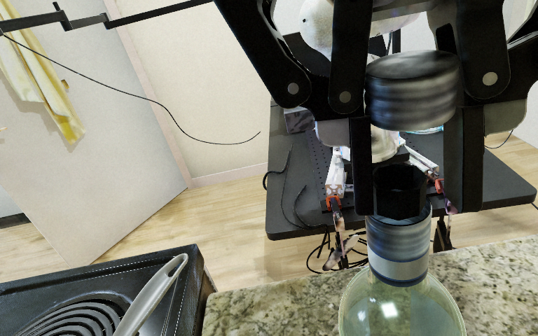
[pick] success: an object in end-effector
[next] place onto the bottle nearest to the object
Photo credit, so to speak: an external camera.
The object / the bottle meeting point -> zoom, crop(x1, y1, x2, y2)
crop(250, 10, 520, 280)
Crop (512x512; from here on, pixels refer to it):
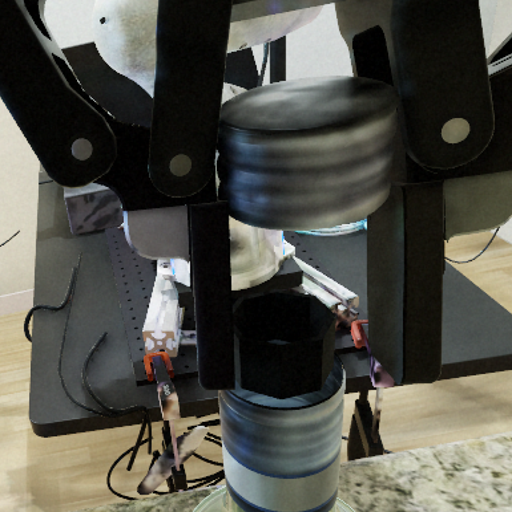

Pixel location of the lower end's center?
(299, 195)

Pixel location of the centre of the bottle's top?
(278, 316)

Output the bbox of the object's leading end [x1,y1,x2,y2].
[218, 164, 388, 232]

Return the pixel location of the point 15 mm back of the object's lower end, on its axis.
(301, 118)

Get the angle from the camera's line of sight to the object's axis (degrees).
65°

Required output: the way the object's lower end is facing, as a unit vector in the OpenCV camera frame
[0.22, 0.82, 0.52]

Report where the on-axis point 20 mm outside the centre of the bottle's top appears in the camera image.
(277, 241)

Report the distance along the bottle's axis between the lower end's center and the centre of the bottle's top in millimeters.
34.0 mm

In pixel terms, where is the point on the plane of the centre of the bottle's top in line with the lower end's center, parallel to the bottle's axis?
(297, 336)

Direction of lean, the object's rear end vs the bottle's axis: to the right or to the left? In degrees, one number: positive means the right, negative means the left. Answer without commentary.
0

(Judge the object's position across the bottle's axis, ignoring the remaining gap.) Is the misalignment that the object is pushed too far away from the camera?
No

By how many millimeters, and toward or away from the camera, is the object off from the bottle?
7.4 mm toward the camera.

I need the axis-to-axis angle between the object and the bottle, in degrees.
1°
